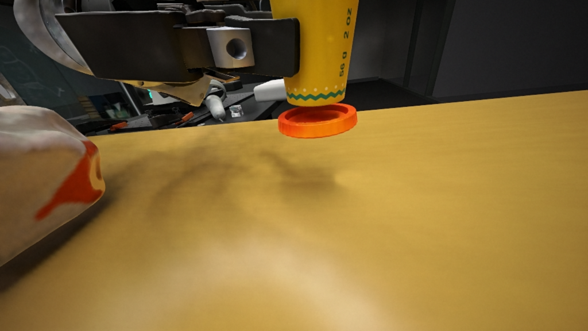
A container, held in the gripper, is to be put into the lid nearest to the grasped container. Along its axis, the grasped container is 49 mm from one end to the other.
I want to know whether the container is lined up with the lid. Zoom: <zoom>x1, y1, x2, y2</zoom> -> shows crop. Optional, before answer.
<zoom>210, 0, 400, 190</zoom>
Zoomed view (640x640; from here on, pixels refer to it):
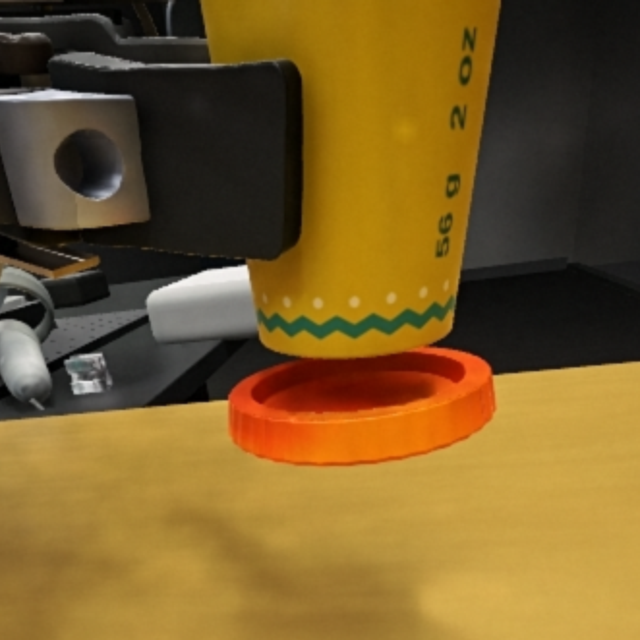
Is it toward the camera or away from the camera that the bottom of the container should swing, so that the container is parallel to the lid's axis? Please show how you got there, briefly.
If it were straight, the container would be seen about 79° from end-on
It's seen about 76° from end-on
Its back end leans 79 - 76 = 3° toward the camera, so its bottom points away from the camera
Answer: Toward
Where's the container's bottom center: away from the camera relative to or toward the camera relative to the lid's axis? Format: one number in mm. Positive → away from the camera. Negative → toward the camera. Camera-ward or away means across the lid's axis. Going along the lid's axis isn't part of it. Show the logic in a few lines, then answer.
Bottom at [354, 331], lid at [355, 377]
Gap along the axis ≈ 7.8 mm
Pushed straight in, it lands at [356, 374]
Its miss has a component of 3.0 px away from the camera
Scale that way ≈ 1.38 px/mm
Offset = 3.0 / 1.38 = 2.2 mm
Answer: 2.2
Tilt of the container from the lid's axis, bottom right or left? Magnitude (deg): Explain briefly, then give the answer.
Bottom at [354, 331]
30 mm back along its center line: [351, 130]
If it were straight, that would be at [341, 132]
The difference has a component of 10.1 px right
At about 6.52 px/mm, that's 10.1 / 6.52 = 1.5 mm
Its back end leans asin(1.5 / 30) = 3° that way, so its bottom points left
Answer: Left, 3°
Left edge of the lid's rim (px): [252, 388]
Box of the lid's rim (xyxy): [252, 351, 463, 411]
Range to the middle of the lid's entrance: 11.7 cm
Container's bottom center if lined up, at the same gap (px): [352, 334]
